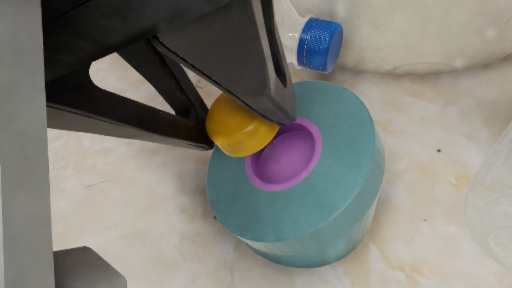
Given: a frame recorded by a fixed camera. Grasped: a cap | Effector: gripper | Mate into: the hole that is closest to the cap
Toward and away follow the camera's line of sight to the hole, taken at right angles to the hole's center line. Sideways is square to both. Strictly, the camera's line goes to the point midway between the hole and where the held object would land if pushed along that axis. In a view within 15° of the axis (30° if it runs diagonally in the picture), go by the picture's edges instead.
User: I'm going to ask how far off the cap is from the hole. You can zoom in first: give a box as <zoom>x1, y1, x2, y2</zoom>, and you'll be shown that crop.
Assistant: <zoom>200, 70, 360, 230</zoom>
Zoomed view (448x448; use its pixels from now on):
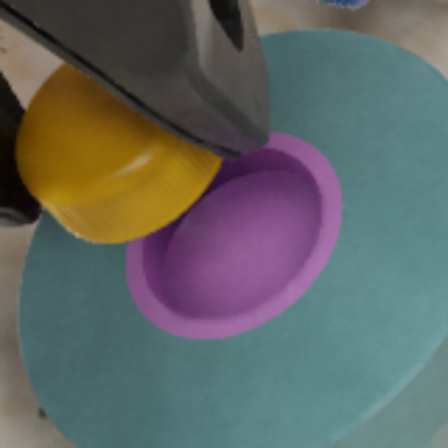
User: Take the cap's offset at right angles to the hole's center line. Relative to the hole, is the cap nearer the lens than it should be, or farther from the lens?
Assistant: Farther
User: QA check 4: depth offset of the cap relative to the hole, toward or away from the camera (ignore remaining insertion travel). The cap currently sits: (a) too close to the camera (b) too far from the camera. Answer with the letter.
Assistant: b
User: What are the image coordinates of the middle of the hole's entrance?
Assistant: (228, 230)
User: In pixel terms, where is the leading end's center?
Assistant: (138, 153)
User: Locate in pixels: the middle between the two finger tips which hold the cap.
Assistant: (124, 145)
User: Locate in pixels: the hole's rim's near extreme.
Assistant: (282, 289)
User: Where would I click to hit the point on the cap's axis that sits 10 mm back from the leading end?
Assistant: (101, 114)
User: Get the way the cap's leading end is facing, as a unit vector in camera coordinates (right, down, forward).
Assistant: [0.49, 0.51, 0.71]
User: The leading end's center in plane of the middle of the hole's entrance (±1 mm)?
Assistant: no
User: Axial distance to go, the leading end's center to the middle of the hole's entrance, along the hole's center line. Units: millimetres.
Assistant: 20.8 mm
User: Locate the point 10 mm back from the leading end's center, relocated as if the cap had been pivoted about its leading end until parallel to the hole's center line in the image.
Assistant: (102, 113)
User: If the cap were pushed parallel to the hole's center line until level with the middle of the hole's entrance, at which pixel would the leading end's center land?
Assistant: (204, 227)
